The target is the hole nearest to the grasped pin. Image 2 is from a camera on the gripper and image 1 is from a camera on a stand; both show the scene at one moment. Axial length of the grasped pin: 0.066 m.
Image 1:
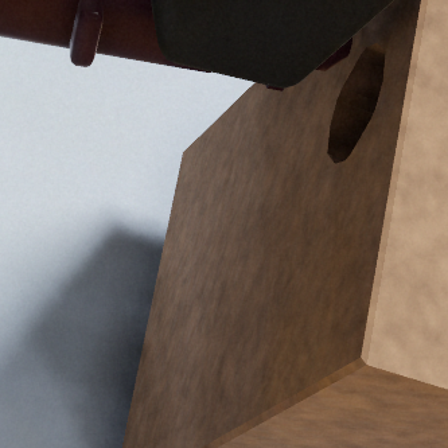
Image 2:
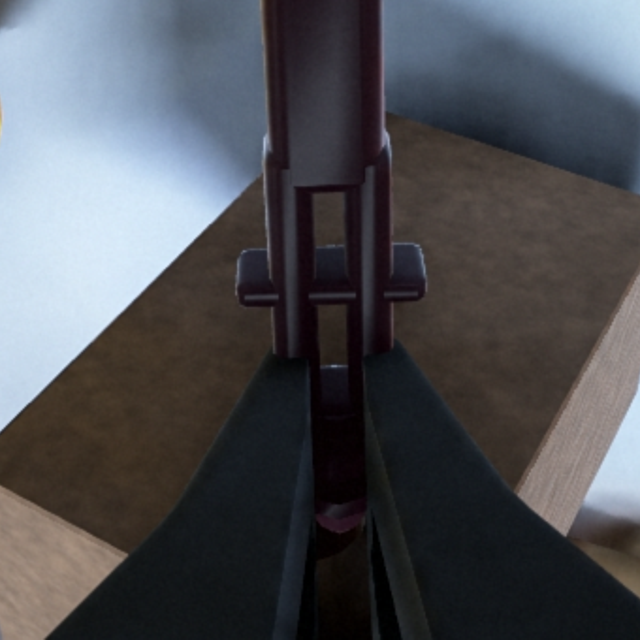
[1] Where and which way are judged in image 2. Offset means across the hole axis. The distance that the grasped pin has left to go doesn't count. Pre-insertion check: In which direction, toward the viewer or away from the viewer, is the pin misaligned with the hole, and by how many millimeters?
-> Toward the viewer, 4.1 mm
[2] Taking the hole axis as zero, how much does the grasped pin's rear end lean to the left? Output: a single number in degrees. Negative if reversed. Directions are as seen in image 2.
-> 1.7
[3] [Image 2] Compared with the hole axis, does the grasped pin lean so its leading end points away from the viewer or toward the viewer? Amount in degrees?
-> 10.0 deg toward
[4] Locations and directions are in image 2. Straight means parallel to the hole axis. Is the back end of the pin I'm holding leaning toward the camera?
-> No.
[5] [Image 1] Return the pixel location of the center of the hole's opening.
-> (355, 103)
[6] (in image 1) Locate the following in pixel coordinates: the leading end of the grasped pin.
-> (349, 45)
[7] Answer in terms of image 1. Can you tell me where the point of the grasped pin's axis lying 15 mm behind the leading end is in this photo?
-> (205, 19)
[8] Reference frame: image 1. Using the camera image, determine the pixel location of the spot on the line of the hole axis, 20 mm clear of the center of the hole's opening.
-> (174, 38)
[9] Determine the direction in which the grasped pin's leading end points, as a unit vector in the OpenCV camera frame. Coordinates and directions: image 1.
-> [0.96, 0.13, 0.26]
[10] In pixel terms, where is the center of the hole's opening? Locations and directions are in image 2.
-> (304, 503)
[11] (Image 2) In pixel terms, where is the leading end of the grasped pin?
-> (339, 522)
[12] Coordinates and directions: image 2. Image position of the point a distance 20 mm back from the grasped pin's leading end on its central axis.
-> (333, 344)
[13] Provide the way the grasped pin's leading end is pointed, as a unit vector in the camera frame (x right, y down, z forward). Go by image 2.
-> [0.02, 0.91, 0.42]
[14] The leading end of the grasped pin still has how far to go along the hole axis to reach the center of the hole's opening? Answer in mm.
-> 2.5 mm
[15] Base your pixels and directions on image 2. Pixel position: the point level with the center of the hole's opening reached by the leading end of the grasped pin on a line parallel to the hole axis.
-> (339, 539)
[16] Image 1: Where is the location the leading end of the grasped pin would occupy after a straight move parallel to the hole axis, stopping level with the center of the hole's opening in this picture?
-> (371, 53)
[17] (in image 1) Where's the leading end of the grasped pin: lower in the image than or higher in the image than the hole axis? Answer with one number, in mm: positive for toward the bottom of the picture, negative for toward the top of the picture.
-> -5.2
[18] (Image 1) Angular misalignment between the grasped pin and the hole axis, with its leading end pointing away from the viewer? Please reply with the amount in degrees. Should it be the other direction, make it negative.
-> -3.7
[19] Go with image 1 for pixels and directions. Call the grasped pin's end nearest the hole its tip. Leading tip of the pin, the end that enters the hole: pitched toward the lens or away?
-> Toward the lens
